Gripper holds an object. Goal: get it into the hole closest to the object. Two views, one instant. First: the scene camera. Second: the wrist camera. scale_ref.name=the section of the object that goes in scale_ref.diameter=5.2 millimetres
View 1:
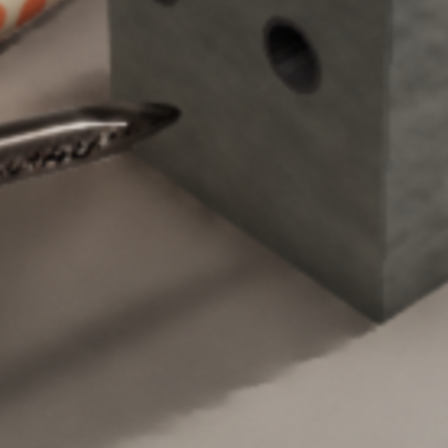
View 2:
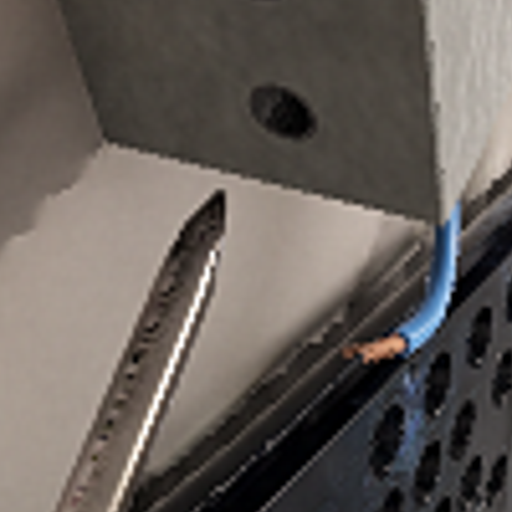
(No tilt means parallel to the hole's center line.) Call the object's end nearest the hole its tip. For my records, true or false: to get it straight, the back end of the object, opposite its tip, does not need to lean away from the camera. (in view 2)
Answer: False
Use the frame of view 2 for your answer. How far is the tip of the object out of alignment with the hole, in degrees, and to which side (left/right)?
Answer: 8 degrees, left
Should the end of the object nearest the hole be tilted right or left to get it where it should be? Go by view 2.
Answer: right
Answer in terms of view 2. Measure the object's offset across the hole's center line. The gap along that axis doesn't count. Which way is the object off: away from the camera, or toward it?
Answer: toward
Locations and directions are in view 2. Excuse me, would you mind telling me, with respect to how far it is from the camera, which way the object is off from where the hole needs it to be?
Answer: Too near the camera
